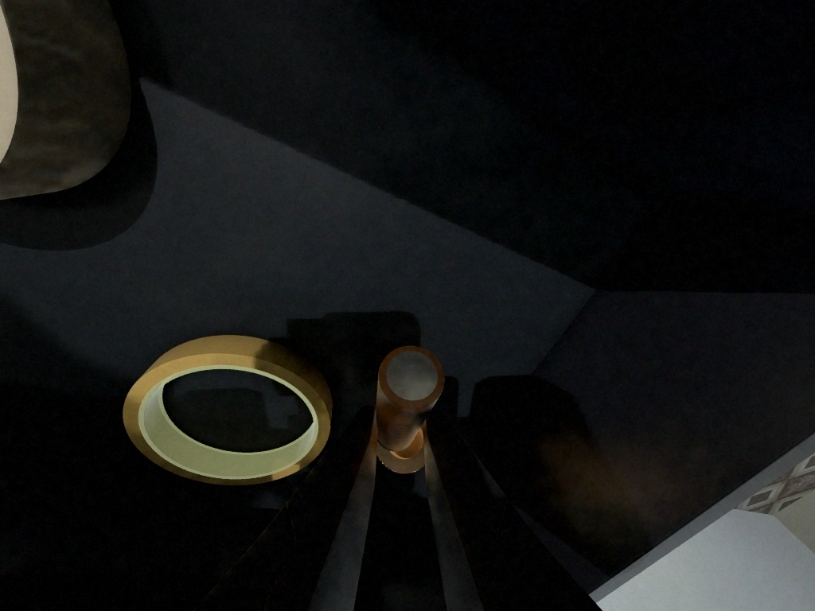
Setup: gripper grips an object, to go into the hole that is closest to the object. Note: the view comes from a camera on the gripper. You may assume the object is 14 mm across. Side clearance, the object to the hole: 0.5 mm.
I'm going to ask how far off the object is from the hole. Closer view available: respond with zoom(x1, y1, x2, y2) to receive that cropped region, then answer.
zoom(340, 390, 450, 500)
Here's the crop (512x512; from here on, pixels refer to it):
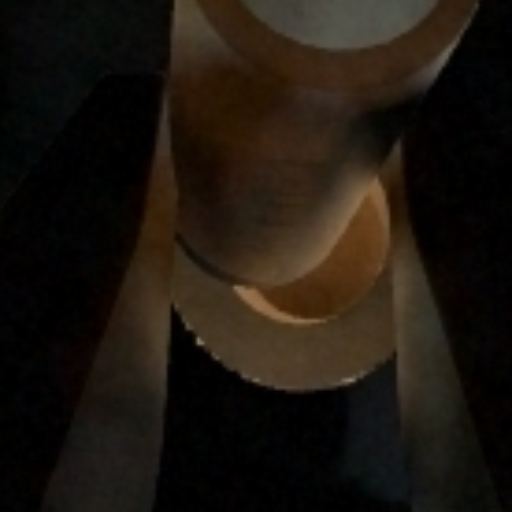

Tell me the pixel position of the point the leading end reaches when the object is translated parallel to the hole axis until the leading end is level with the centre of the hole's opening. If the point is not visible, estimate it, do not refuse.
[269, 205]

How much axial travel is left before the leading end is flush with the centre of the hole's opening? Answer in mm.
Hard to tell from nearly end-on: probably 12 to 26 mm. A look from the side would help.

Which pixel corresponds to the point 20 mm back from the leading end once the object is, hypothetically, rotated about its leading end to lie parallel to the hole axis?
[234, 164]

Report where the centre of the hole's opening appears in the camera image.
[302, 225]

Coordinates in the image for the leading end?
[255, 189]

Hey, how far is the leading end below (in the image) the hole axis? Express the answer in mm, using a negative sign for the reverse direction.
-2

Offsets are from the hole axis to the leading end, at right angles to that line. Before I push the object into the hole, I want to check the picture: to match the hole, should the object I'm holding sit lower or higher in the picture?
lower

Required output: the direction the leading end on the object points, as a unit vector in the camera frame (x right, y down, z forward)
[-0.11, 0.58, 0.81]

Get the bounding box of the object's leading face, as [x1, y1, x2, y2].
[162, 95, 347, 290]

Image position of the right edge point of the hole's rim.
[390, 225]

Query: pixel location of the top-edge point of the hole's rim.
[302, 132]

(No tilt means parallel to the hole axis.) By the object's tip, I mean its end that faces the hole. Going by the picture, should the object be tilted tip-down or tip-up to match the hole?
tip-up

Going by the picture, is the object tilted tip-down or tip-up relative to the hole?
tip-down

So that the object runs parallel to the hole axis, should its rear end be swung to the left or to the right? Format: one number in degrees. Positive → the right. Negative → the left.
-8

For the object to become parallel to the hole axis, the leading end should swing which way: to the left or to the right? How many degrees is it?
8° right
